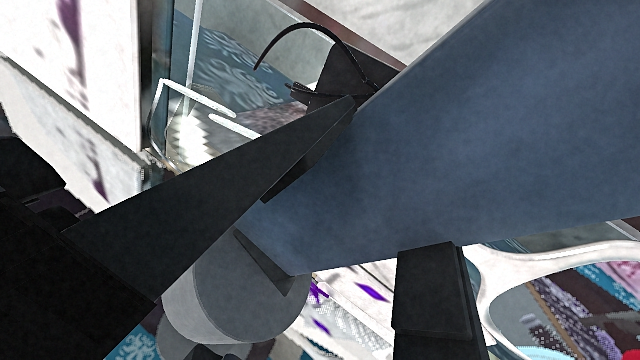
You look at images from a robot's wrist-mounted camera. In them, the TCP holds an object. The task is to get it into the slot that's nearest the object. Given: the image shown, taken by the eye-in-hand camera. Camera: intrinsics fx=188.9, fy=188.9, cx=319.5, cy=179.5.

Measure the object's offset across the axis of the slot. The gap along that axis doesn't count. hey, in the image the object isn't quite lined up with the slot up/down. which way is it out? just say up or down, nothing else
up

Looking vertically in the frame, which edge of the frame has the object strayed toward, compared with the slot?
The top edge

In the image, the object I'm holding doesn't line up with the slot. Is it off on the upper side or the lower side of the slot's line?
upper

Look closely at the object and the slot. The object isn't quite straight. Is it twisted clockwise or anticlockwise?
anticlockwise

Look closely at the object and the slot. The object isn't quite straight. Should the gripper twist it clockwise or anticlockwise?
clockwise

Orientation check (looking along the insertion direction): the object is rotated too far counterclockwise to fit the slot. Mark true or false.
True

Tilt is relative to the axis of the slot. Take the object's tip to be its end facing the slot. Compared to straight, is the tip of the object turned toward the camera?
No

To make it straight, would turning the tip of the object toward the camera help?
Yes
